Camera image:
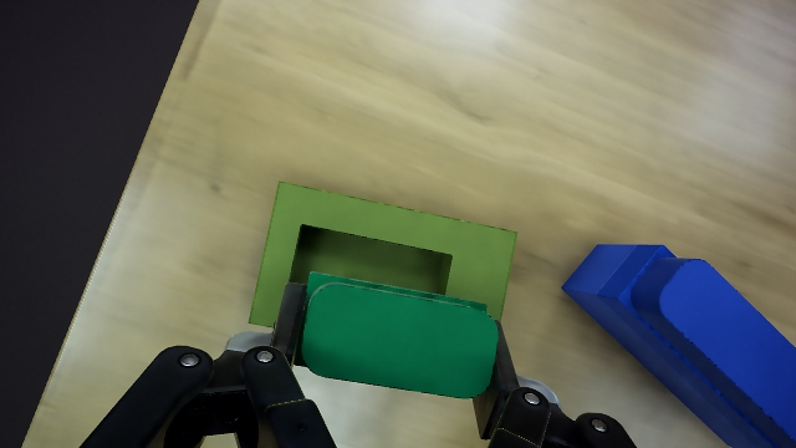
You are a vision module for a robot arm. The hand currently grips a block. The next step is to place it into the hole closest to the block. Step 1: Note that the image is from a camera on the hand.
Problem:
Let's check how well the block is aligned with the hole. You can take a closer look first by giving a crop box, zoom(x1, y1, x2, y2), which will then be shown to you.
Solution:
zoom(230, 60, 560, 390)
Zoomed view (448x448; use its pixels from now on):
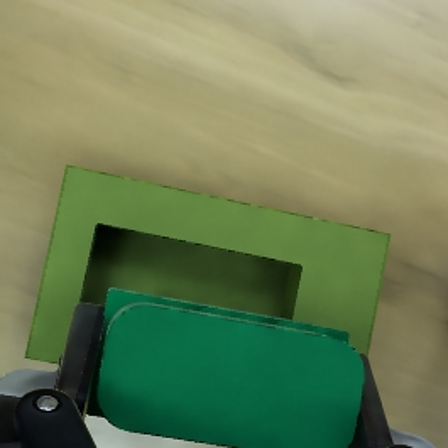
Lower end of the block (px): [203, 356]
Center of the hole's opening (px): [190, 298]
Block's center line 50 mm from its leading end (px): [228, 378]
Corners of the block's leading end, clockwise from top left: [108, 286], [312, 323], [295, 425], [88, 392]
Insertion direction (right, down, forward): [-0.14, 0.03, 0.99]
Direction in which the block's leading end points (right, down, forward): [-0.15, 0.07, 0.99]
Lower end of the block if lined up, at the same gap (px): [192, 299]
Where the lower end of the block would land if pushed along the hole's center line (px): [200, 353]

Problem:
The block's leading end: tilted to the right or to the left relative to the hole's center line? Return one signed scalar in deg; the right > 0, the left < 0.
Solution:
-1

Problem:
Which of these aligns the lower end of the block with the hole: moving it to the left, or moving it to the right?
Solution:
Left

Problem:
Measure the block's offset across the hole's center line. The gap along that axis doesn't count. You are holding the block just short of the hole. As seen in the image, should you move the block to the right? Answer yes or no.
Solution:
No

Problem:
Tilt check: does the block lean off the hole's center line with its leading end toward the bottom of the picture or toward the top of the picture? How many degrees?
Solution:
Down, 2 degrees

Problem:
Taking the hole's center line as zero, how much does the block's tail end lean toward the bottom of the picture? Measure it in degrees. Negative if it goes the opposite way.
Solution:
-2

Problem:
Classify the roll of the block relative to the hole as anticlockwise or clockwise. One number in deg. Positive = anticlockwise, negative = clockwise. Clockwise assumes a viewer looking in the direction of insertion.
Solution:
1

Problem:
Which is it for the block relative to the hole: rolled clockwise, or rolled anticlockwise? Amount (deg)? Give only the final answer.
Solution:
Anticlockwise, 1 degree

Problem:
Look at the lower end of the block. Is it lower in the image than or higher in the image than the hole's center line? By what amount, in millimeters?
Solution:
Lower, 17 mm

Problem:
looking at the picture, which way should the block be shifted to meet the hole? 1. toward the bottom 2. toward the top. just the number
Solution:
2
